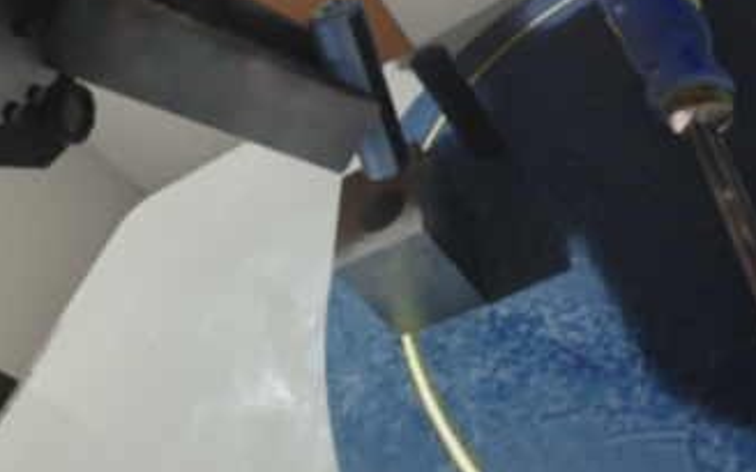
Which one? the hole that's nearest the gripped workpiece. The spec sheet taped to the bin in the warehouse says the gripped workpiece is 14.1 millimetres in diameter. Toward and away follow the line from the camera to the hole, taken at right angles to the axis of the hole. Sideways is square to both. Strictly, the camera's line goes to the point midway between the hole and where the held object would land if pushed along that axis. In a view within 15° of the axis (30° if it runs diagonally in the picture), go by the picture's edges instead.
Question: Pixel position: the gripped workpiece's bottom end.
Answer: [387, 165]
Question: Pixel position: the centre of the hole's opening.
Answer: [381, 210]
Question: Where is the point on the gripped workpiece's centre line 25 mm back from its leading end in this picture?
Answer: [361, 91]
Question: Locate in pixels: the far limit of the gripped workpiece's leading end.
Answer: [378, 154]
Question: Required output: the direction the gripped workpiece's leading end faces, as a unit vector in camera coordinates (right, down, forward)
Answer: [0.29, 0.83, 0.47]
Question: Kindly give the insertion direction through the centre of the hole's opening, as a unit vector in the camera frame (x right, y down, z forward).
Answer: [0.57, 0.71, 0.43]
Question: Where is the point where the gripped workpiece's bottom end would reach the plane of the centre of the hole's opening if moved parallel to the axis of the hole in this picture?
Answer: [402, 183]
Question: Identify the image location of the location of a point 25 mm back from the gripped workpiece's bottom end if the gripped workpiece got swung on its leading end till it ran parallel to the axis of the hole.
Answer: [336, 103]
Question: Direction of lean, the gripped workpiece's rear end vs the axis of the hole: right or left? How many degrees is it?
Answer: 17° right
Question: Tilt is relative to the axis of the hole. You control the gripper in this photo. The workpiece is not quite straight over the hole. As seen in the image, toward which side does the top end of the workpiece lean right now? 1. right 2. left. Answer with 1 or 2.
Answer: 1
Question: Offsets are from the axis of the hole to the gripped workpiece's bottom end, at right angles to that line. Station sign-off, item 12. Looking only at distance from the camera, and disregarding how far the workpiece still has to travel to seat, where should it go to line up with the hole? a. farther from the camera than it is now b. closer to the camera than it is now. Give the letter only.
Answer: b
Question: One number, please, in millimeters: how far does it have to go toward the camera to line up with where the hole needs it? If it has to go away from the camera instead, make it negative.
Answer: +3 mm
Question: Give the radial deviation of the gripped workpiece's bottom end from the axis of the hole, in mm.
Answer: 10
